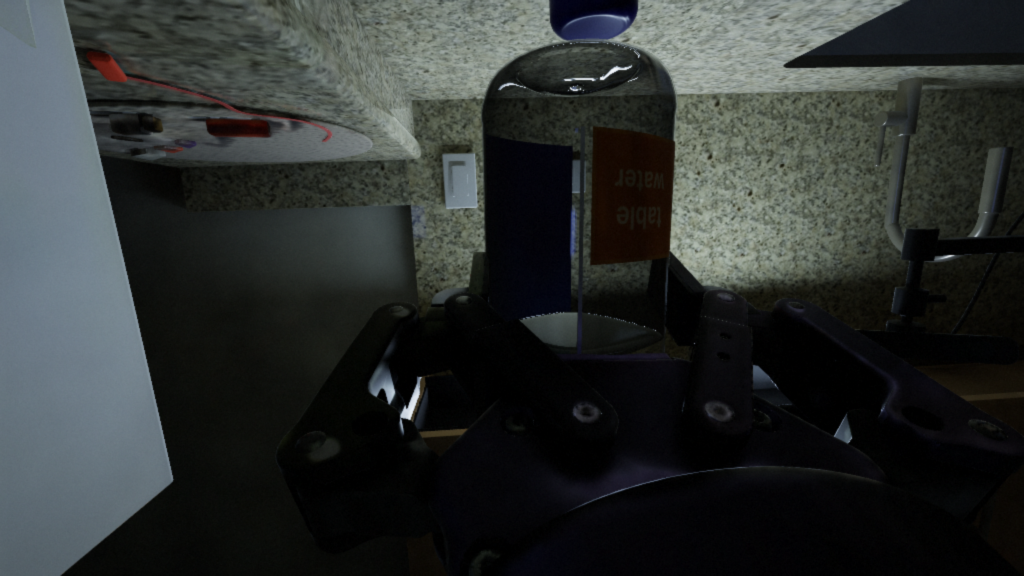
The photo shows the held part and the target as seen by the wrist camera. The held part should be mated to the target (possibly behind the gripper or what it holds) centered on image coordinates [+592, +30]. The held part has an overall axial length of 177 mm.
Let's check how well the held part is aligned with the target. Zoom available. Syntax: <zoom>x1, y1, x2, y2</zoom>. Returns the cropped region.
<zoom>350, 0, 770, 420</zoom>
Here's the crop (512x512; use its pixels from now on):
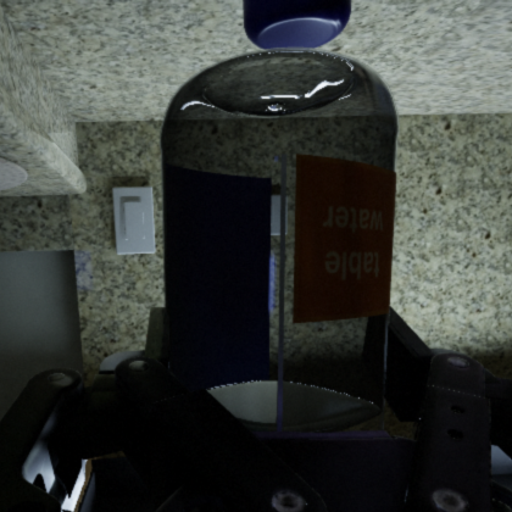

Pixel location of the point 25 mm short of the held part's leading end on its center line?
[274, 173]

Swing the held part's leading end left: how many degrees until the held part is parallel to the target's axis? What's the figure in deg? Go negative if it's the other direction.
1

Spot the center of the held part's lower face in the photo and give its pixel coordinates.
[276, 85]

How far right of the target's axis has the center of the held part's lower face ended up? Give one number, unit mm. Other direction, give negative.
-5.8

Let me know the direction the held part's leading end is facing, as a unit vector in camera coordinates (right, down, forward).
[-0.01, -0.99, -0.17]

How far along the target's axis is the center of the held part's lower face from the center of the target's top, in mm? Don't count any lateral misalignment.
13.2 mm

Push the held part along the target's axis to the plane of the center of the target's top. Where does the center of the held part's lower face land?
[276, 36]

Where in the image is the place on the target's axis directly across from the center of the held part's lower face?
[296, 85]

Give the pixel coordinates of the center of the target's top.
[296, 37]

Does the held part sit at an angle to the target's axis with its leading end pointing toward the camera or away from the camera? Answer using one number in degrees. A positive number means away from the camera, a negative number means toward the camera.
1
